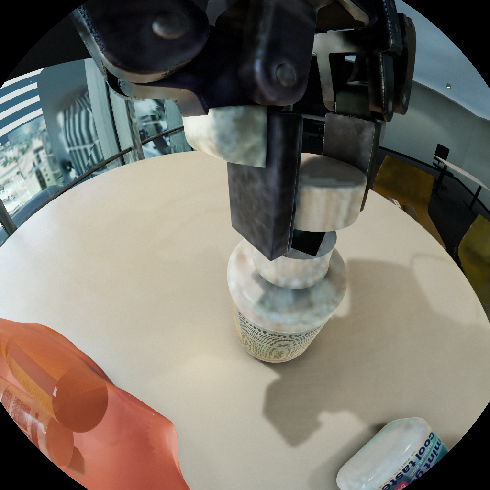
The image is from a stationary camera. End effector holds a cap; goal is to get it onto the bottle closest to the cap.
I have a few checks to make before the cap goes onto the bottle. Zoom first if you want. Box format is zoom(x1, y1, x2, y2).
zoom(210, 90, 410, 290)
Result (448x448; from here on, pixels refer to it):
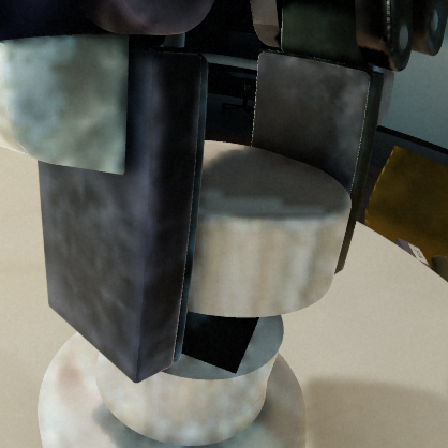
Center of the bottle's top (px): (194, 310)
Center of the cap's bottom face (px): (213, 245)
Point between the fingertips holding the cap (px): (216, 291)
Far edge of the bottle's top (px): (203, 261)
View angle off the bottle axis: 52°
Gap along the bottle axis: 10 mm
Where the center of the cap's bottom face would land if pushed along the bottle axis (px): (204, 296)
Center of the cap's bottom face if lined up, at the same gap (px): (203, 258)
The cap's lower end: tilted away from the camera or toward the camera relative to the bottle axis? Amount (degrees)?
Toward, 4°
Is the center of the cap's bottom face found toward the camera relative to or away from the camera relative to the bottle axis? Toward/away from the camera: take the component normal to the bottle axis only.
Away
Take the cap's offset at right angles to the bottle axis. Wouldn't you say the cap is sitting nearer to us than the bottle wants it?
No
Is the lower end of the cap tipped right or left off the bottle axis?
Right
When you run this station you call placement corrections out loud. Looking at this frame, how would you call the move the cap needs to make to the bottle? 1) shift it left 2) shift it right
1
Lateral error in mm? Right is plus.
1 mm
